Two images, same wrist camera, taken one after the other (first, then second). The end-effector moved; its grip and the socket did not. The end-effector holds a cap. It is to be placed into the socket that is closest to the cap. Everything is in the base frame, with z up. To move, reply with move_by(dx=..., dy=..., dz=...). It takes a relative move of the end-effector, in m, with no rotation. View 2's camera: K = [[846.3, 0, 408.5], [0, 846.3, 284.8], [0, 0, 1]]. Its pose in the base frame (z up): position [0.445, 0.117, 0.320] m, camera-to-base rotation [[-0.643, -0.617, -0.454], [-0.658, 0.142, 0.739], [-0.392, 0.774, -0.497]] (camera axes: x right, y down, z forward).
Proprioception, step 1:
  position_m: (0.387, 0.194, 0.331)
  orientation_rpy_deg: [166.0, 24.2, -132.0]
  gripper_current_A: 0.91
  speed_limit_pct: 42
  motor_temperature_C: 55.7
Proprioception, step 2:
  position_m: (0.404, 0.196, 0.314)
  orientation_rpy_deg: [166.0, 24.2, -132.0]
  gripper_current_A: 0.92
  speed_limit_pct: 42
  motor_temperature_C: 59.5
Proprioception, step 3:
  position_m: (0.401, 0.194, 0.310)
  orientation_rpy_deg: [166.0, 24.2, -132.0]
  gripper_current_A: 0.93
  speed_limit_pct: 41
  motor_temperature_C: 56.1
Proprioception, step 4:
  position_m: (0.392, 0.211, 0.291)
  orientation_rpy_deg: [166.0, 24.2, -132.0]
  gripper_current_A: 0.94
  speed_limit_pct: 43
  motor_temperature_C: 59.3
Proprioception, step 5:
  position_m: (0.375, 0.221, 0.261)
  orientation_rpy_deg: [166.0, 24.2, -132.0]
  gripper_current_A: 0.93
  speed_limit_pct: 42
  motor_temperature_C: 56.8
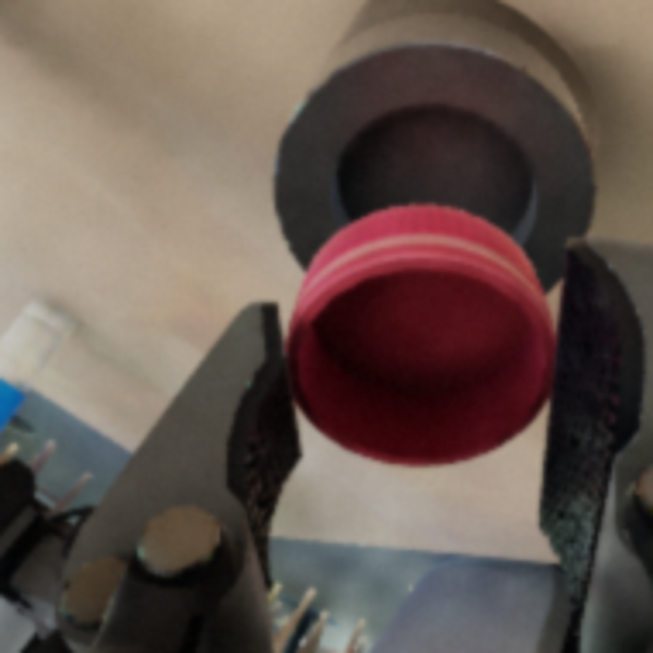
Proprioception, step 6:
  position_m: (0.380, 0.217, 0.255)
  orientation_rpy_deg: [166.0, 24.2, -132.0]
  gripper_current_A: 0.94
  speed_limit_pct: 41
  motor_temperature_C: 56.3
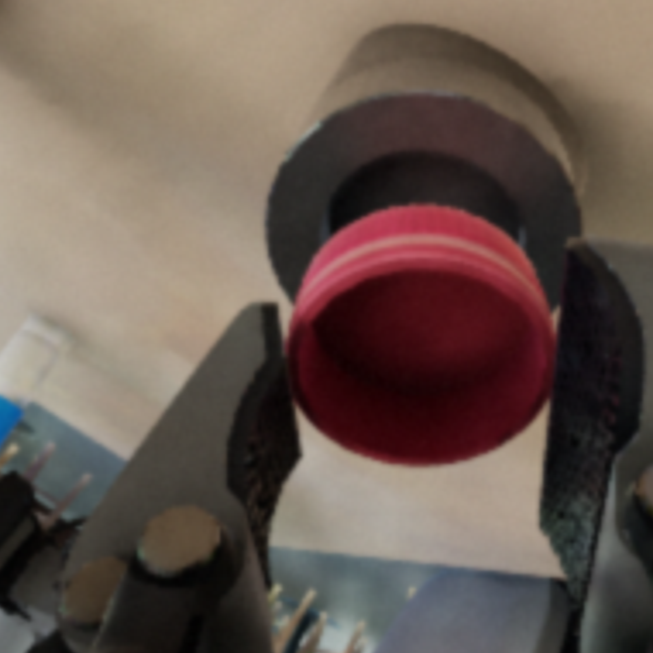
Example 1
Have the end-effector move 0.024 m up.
move_by(dx=0.000, dy=0.000, dz=0.024)
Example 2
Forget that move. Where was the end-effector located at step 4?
(0.392, 0.211, 0.291)
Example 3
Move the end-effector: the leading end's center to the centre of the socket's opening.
move_by(dx=-0.009, dy=0.023, dz=-0.026)
